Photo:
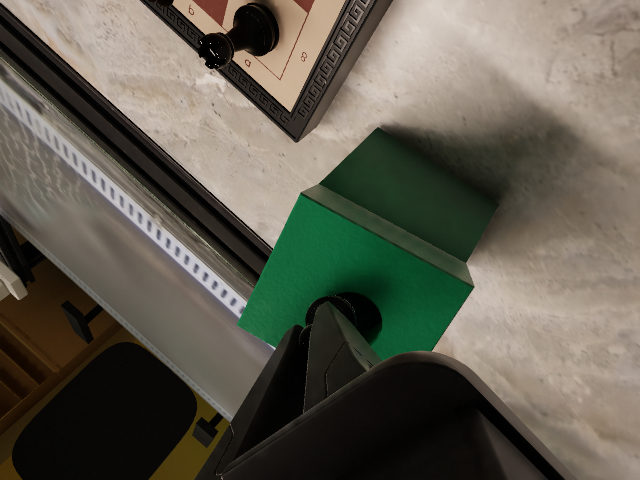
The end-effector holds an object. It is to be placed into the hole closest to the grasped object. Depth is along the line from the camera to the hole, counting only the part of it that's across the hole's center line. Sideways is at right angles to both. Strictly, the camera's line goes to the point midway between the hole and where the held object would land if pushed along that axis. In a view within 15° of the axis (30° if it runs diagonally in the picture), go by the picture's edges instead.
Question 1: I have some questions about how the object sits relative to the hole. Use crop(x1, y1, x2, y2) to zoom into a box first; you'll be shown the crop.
crop(280, 220, 460, 400)
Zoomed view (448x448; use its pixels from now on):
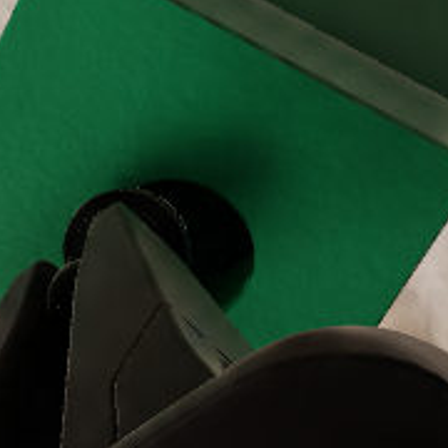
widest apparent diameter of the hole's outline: 159 px
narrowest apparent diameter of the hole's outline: 143 px
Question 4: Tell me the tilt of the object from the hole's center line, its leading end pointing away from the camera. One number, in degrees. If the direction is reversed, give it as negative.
5
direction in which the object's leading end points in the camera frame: [0.28, -0.11, 0.95]
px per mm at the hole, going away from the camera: 7.2
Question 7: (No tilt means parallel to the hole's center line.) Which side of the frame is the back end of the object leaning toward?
Left
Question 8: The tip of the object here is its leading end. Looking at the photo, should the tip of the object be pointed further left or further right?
It should be pointed further left.
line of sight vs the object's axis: 22 deg
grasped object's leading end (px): (134, 244)
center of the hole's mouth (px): (175, 253)
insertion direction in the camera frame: [0.22, -0.23, 0.95]
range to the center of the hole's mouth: 14.0 cm
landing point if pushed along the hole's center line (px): (137, 237)
